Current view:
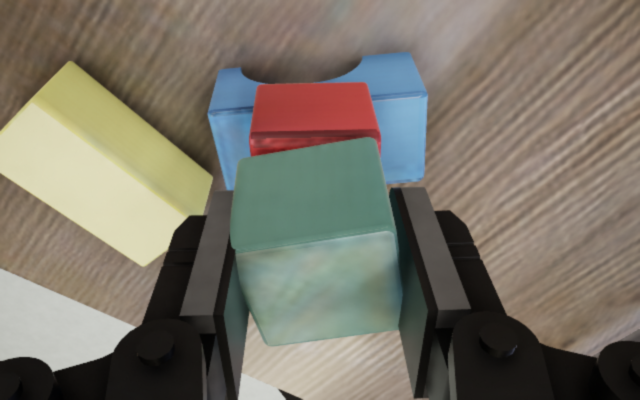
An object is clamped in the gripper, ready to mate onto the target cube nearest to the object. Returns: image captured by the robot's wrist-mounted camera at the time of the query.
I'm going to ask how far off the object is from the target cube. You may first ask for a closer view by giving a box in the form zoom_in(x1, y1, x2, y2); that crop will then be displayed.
zoom_in(220, 80, 490, 350)
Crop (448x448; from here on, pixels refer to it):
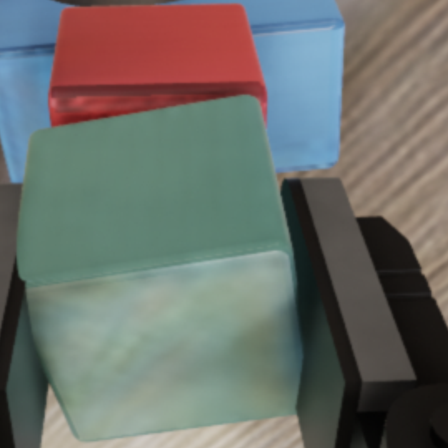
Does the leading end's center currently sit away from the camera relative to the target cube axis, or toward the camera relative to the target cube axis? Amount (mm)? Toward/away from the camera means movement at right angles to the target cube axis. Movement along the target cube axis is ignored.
away, 0.3 mm
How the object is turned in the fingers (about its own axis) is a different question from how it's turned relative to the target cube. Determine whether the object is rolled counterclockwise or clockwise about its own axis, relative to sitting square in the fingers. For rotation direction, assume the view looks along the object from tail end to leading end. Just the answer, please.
counterclockwise
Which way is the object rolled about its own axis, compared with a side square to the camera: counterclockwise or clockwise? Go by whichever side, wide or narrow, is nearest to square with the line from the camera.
counterclockwise
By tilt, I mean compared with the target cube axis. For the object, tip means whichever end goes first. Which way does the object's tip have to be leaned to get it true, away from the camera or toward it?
Away
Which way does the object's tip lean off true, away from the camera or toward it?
Toward
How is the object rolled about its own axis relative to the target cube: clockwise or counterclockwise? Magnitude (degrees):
counterclockwise, 10°
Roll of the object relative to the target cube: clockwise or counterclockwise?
counterclockwise
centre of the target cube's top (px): [161, 187]
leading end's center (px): [162, 194]
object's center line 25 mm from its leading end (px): [167, 330]
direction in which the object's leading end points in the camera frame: [-0.03, -0.64, 0.77]
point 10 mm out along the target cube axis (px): [163, 231]
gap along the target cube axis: 1.3 mm
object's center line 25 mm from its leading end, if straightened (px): [167, 321]
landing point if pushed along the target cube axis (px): [162, 188]
